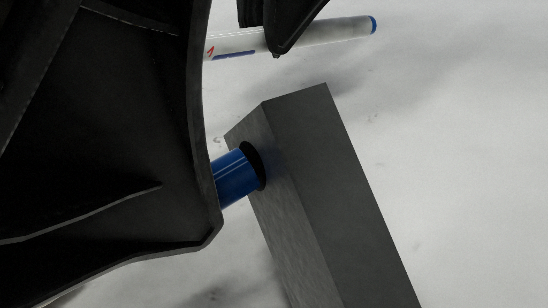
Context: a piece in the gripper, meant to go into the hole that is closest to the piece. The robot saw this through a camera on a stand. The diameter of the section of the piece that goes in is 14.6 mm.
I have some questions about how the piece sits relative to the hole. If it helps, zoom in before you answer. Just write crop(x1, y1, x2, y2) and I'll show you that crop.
crop(200, 110, 300, 210)
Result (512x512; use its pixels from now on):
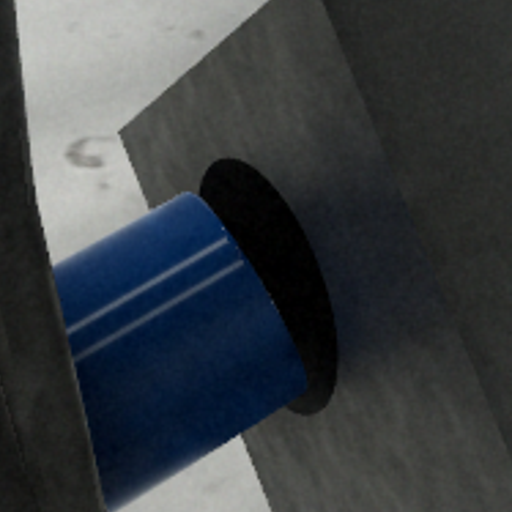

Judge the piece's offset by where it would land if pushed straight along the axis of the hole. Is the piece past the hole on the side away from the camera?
No

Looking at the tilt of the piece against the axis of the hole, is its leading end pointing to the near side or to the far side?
near side

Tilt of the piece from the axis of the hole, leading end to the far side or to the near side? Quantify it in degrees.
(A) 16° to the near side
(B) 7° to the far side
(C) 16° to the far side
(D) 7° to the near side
A

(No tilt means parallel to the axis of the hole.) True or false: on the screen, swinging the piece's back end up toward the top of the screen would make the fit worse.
False

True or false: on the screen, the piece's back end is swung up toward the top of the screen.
False
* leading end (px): (249, 290)
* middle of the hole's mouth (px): (264, 287)
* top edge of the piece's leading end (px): (191, 188)
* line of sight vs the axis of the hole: 66°
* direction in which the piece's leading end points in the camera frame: [0.85, -0.49, 0.19]
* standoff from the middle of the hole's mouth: 2.4 mm
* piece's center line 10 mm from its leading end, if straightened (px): (101, 345)
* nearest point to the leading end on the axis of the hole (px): (231, 300)
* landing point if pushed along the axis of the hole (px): (284, 277)
